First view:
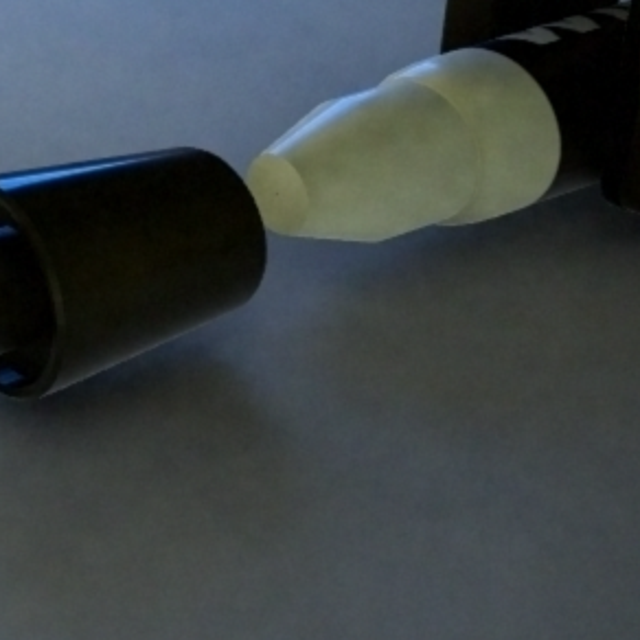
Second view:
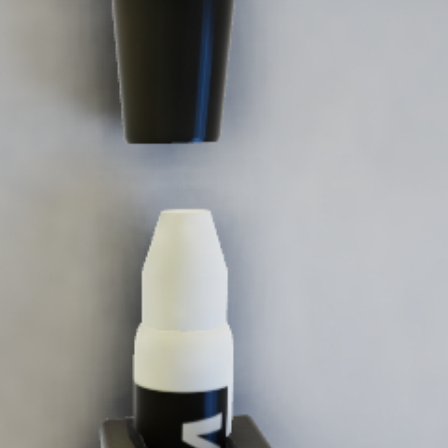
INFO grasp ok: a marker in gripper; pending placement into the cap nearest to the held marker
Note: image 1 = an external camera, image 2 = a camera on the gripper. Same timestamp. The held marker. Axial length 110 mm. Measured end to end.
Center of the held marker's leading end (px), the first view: (276, 194)
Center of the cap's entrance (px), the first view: (204, 228)
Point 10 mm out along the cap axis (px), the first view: (285, 204)
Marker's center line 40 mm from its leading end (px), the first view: (559, 106)
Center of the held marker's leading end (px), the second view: (185, 211)
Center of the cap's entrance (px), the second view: (172, 139)
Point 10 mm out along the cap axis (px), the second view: (171, 204)
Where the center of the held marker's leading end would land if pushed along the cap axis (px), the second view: (186, 139)
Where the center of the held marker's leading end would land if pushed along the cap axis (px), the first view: (186, 220)
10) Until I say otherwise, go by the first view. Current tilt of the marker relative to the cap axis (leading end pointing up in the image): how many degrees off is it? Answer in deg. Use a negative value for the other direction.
-1
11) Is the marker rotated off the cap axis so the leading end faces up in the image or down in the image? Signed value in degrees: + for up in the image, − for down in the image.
-1
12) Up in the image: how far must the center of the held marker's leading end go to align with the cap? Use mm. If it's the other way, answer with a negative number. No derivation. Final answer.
-1.2
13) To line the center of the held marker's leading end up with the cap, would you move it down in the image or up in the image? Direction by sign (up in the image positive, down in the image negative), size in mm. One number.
-1.2
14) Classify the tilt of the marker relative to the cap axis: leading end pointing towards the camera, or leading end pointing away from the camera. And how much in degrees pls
Away, 1°
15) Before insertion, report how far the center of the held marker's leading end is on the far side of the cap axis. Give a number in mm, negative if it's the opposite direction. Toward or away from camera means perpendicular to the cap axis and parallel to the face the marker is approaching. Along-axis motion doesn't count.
2.0
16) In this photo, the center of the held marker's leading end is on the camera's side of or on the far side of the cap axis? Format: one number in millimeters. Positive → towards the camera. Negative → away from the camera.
-2.0
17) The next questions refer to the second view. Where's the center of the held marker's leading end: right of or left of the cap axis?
Right
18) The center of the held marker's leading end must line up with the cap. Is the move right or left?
Left
